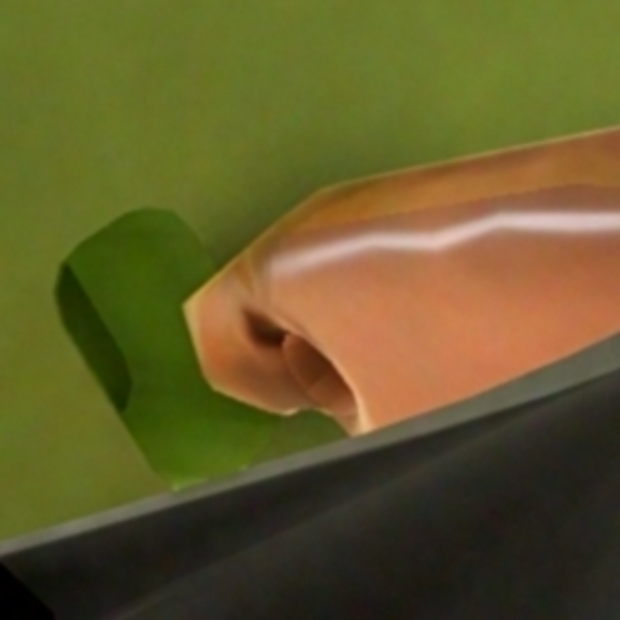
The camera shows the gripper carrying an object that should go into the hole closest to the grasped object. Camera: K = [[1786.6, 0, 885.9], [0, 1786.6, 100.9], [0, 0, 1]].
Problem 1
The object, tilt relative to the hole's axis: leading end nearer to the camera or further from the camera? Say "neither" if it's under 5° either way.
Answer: neither
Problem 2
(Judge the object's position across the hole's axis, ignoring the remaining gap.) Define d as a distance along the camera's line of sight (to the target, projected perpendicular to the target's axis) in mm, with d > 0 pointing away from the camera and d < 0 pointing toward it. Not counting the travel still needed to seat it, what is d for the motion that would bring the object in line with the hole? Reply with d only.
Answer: -2.5
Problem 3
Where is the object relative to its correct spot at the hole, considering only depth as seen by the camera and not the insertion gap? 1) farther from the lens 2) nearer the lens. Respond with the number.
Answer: 1
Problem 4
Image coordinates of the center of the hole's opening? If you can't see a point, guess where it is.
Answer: (174,350)
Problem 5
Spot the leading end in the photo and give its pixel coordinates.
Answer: (211,311)
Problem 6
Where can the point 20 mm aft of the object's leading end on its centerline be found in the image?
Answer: (363,322)
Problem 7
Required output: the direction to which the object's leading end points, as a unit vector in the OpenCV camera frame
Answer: [-0.79, 0.03, 0.61]
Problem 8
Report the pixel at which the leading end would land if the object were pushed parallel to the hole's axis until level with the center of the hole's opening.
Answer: (208,311)
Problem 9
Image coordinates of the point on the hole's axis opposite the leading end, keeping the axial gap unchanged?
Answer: (177,350)
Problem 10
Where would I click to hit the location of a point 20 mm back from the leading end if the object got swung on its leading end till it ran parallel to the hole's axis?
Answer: (360,322)
